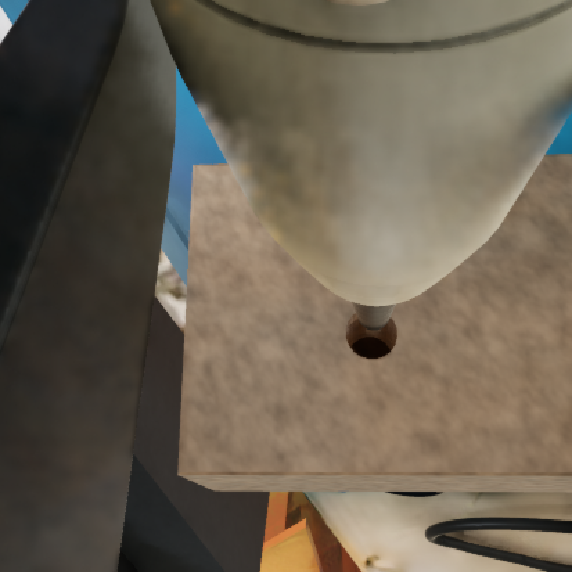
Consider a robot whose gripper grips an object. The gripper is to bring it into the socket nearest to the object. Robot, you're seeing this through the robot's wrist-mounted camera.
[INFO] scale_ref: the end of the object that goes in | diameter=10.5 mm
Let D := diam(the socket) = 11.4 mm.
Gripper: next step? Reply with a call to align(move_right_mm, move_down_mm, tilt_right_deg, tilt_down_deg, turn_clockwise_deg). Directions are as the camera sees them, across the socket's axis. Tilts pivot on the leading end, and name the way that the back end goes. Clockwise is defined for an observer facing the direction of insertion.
align(0.0, -2.2, 0, 0, 0)
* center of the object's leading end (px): [373, 314]
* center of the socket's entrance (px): [371, 333]
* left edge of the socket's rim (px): [345, 333]
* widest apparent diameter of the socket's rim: 52 px
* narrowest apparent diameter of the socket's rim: 50 px
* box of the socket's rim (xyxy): [345, 307, 397, 359]
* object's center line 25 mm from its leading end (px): [374, 279]
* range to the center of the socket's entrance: 20.5 cm
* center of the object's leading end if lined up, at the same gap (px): [373, 302]
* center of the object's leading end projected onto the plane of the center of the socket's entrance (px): [371, 343]
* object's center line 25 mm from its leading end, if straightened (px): [375, 278]
